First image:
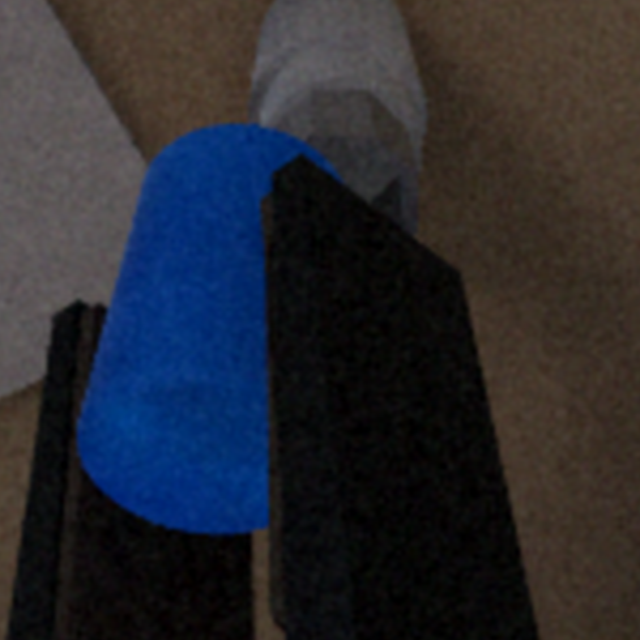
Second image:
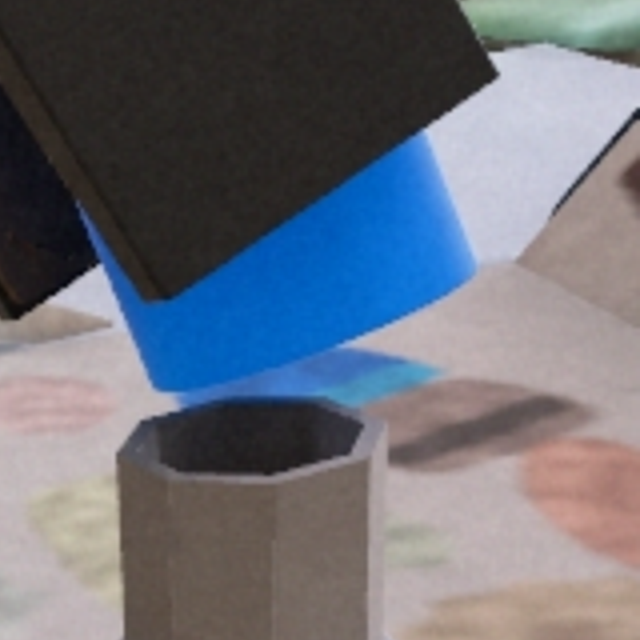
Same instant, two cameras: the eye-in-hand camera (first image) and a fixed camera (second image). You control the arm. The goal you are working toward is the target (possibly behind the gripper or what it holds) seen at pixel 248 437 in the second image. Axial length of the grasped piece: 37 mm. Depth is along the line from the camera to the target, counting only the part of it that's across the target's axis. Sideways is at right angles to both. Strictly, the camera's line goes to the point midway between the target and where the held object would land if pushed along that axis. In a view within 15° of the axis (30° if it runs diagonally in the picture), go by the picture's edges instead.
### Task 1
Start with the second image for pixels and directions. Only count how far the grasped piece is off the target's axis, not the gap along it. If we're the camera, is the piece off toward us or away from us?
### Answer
away from us
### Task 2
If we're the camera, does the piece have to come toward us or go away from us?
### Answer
toward us
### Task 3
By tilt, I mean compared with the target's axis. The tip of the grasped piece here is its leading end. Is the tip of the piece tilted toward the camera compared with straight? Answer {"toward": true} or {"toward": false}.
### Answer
{"toward": true}
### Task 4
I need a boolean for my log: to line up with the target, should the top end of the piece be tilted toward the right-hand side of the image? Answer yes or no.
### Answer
yes
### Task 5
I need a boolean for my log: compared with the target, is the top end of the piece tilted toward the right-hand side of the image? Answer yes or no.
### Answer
no
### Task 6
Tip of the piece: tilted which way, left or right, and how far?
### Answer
19° to the right
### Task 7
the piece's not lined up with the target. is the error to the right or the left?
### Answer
to the right
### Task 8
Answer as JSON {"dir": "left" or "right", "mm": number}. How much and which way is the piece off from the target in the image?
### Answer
{"dir": "right", "mm": 4.2}
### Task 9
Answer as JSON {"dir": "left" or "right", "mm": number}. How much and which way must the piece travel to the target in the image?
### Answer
{"dir": "left", "mm": 4.2}
